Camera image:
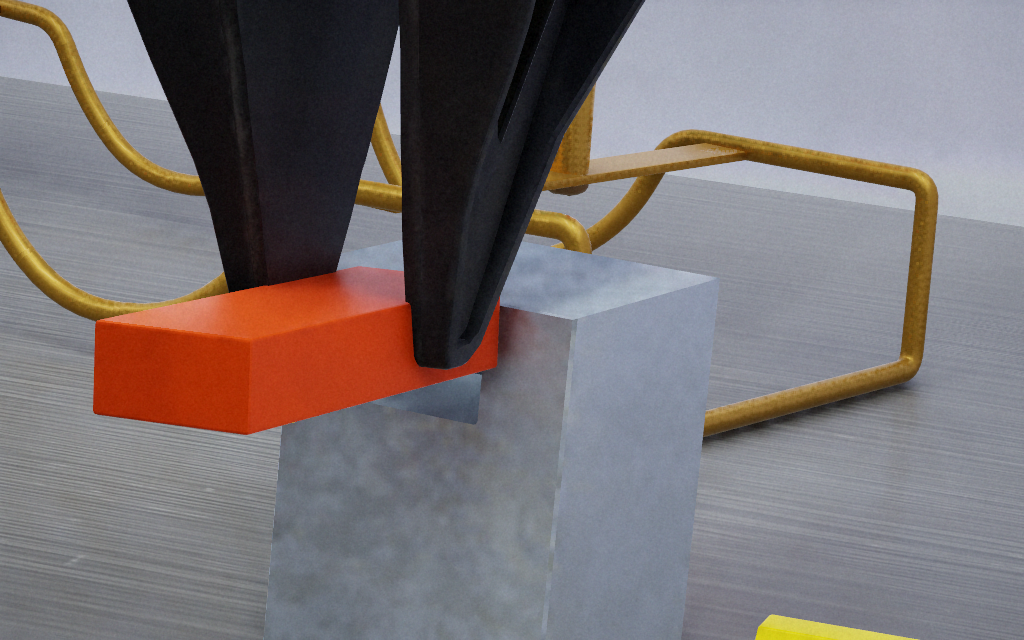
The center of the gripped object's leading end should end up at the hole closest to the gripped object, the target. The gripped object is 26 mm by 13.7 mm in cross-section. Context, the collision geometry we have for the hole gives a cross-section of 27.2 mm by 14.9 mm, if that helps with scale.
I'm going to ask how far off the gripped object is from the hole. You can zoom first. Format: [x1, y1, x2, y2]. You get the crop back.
[110, 20, 700, 610]
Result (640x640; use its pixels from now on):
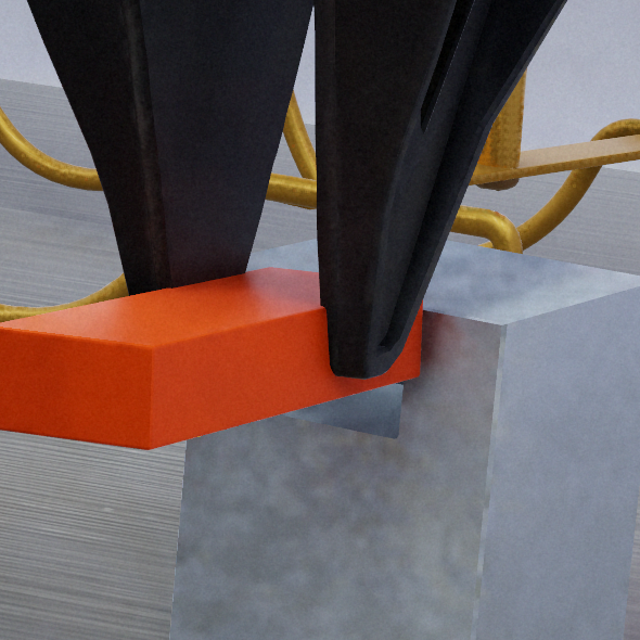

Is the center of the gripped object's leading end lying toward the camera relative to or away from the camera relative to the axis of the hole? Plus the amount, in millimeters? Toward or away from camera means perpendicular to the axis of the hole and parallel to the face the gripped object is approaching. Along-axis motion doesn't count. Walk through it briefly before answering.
Leading end at (344, 321), hole at (321, 373)
Gap along the axis ≈ 1.2 mm
Pushed straight in, it lands at (348, 320)
Its miss has a component of 39.8 px toward the camera
Scale that way ≈ 5.91 px/mm
Offset = 39.8 / 5.91 = 6.7 mm
So: 6.7 mm toward

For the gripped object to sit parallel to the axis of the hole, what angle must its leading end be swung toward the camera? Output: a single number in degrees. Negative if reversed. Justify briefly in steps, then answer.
Leading end at (344, 321)
50 mm back along its center line: (169, 363)
If it were straight, that would be at (165, 368)
The difference has a component of 4.6 px toward the camera
At about 6.25 px/mm, that's 4.6 / 6.25 = 0.7 mm
Its back end leans asin(0.7 / 50) = 1° that way, so its leading end points away from the camera
So: 1

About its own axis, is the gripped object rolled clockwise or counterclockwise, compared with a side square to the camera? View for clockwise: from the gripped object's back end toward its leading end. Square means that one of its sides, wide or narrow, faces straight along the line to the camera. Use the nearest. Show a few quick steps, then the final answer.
Across its leading end, its midline runs from (342, 367) to (346, 274)
Square to the camera, that would run from (355, 367) to (333, 275)
So it's rolled about 18° clockwise
So: Clockwise

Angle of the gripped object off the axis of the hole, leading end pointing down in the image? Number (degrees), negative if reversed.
1

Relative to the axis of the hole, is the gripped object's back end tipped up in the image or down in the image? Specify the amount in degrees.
1° up

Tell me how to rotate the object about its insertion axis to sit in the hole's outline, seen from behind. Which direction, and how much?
Clockwise, 4 degrees

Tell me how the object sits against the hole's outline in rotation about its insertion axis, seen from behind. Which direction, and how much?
Counterclockwise, 4 degrees

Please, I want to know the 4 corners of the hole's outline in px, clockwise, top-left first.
(246, 307), (407, 339), (398, 439), (237, 405)

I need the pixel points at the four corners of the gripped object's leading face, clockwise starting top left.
(268, 266), (425, 283), (421, 377), (265, 358)

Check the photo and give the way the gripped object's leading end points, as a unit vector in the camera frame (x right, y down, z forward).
[0.45, -0.11, 0.88]

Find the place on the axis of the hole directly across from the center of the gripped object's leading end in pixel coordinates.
(317, 374)

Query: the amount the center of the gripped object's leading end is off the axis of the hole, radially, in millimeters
9.3
